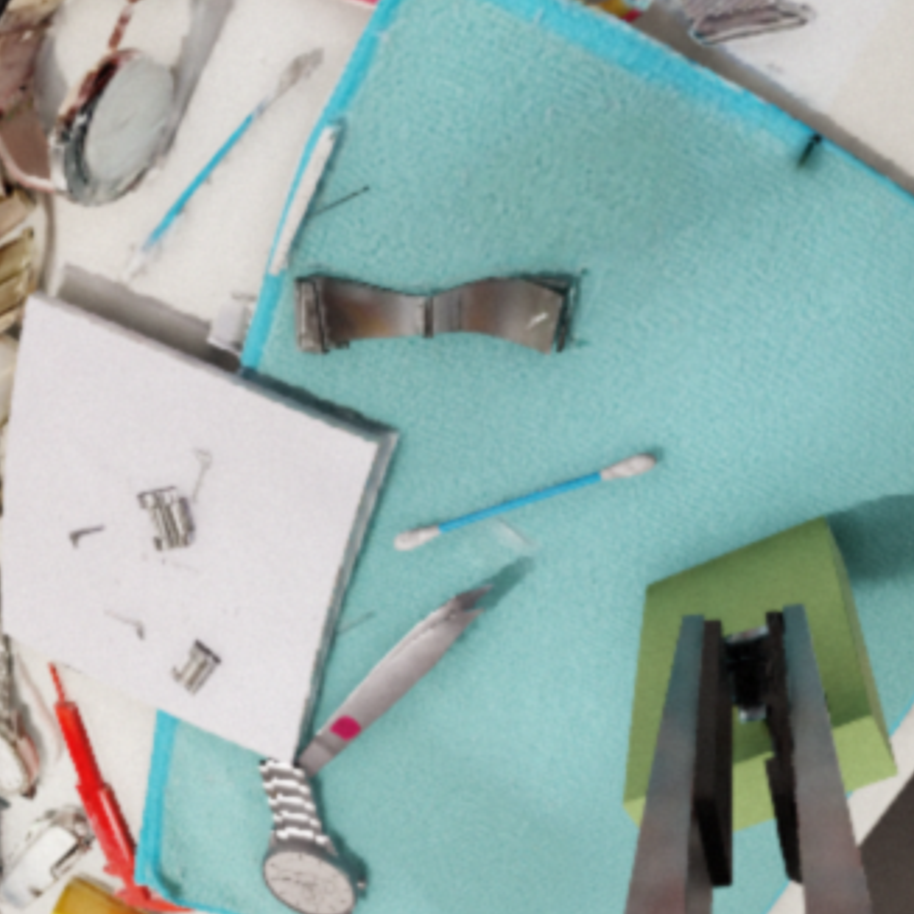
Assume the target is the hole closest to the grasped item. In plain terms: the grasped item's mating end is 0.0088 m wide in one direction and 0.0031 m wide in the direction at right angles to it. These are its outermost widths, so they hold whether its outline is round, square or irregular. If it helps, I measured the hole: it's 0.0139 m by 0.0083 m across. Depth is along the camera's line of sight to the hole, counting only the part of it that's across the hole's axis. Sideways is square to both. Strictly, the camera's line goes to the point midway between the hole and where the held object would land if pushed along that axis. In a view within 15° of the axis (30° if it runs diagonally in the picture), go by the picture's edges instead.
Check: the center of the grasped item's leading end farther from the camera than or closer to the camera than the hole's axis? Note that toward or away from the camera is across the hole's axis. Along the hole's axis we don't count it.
closer
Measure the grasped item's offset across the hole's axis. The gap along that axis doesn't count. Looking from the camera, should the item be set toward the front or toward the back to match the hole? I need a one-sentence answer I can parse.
It should be set toward the back.
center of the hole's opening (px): [794, 716]
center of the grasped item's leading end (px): [760, 716]
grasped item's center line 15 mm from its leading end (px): [741, 651]
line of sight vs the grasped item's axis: 53°
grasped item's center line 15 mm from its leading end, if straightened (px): [727, 655]
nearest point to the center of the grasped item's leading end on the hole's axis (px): [783, 696]
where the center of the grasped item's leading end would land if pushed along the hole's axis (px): [771, 736]
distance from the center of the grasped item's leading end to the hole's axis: 6.0 mm
